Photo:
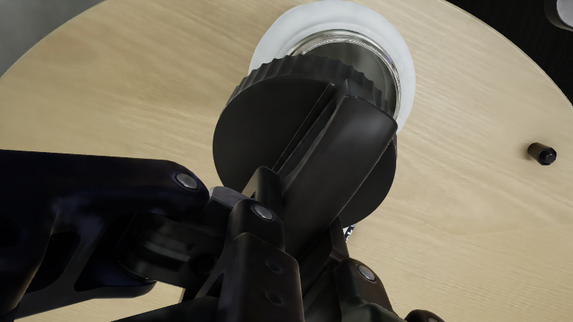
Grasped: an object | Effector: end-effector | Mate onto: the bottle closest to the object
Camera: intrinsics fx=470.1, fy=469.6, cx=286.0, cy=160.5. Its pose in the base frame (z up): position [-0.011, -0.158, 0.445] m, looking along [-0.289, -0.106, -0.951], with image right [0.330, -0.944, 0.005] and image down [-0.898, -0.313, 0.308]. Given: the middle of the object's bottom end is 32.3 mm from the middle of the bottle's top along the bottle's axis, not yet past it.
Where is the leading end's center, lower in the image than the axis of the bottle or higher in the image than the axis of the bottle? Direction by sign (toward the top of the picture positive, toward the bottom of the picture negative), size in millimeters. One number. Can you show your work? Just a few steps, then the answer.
Leading end at [308, 136], bottle at [338, 101]
Gap along the axis ≈ 32.3 mm
Pushed straight on, it lands at [305, 118]
Its miss has a component of 16.3 px toward the bottom of the picture
Scale that way ≈ 2.12 px/mm
Offset = 16.3 / 2.12 = 7.7 mm
=> -7.7

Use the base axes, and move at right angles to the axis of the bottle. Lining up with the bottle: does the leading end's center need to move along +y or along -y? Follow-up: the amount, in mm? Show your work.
Move right ≈ 15.4 mm, along [0.33, -0.94, 0.00]
Move toward the bottom of the picture ≈ -7.7 mm, along [-0.94, -0.33, 0.00]
y: 15.4 × -0.94 + -7.7 × -0.33 = -11.9 mm
=> 11.9 mm -y

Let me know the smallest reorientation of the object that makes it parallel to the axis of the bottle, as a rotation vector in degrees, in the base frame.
[5, 17, 0]

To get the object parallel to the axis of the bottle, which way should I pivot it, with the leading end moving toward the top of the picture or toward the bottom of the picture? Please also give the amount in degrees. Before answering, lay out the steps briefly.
Leading end at [308, 136]
50 mm back along its center line: [288, 213]
If it were straight, that would be at [316, 178]
The difference has a component of 36.9 px toward the bottom of the picture
At about 3.03 px/mm, that's 36.9 / 3.03 = 12.2 mm
Its tail end leans asin(12.2 / 50) = 14° that way, so its leading end points toward the top of the picture
=> 14° down

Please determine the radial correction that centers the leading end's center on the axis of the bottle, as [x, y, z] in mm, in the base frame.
[12.3, -12.0, 0.0]

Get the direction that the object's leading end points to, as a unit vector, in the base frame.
[0.29, -0.08, -0.95]

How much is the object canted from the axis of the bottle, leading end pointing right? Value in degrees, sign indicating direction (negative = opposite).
10

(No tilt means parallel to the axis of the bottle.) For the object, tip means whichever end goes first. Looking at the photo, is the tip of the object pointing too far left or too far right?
It's pointing too far right.
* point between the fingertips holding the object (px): [283, 212]
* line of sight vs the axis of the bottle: 13°
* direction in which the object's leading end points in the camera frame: [0.17, -0.53, 0.83]
